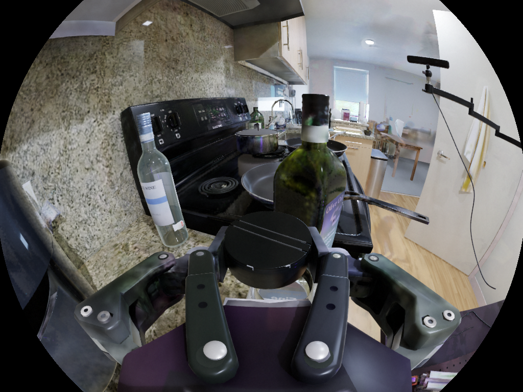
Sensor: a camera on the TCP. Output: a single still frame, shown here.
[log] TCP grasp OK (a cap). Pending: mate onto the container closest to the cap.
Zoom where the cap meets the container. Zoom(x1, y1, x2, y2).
zoom(200, 170, 370, 340)
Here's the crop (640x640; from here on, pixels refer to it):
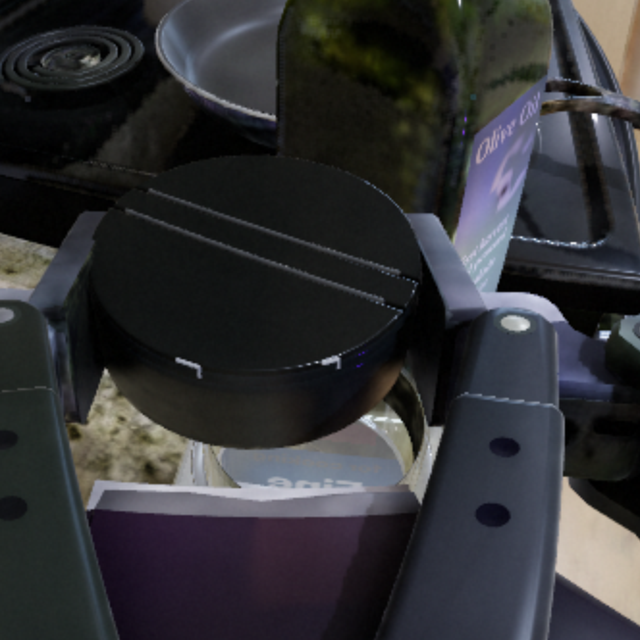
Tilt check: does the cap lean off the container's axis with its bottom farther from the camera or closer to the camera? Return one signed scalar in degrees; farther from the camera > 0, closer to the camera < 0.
-1
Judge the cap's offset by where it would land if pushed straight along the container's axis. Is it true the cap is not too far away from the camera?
Yes
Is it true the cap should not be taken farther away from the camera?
No
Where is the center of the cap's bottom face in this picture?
(254, 325)
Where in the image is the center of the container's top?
(316, 418)
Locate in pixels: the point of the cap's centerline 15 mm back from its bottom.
(254, 264)
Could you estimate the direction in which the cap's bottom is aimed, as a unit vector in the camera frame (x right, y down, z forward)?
[0.02, 0.89, 0.46]
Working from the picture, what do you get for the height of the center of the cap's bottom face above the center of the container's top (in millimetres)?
35.7
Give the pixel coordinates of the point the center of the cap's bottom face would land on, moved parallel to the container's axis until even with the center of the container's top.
(255, 431)
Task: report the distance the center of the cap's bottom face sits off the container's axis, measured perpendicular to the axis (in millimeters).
13.9
